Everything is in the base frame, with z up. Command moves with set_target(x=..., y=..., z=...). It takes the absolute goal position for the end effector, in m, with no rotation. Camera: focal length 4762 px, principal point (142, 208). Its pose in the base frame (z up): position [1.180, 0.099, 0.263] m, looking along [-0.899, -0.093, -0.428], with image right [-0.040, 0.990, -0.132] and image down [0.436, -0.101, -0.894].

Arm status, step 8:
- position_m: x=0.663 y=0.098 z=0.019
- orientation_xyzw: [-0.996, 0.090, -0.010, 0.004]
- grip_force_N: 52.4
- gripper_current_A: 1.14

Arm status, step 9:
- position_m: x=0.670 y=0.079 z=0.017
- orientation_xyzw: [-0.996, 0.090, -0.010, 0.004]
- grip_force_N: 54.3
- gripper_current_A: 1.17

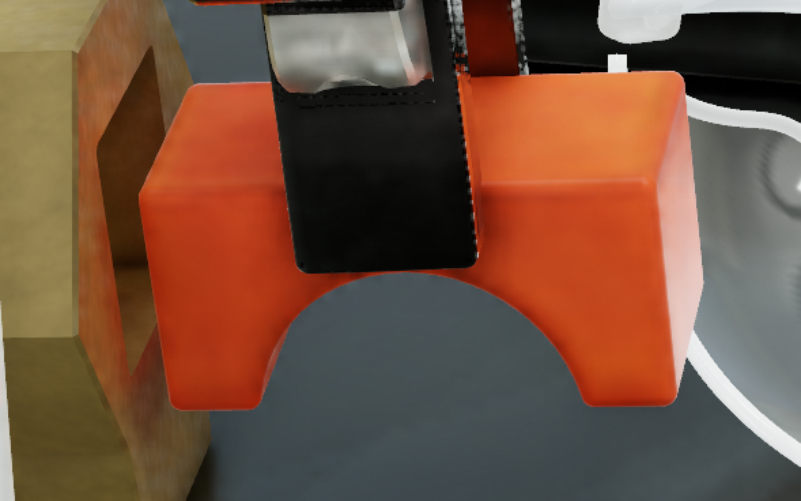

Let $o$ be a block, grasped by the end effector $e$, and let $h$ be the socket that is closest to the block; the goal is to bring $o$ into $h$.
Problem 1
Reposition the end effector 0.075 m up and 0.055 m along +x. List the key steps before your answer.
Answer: Now at x=0.670 y=0.079 z=0.017
Move by x=0.055 y=0.000 z=0.075
x: 0.670 + 0.055 = 0.725
y: 0.079 + 0.000 = 0.079
z: 0.017 + 0.075 = 0.092
So: set_target(x=0.725, y=0.079, z=0.092)

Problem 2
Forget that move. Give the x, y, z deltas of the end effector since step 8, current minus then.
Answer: x=0.007 y=-0.019 z=-0.002

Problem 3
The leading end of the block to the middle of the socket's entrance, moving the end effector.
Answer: set_target(x=0.665, y=0.075, z=0.020)
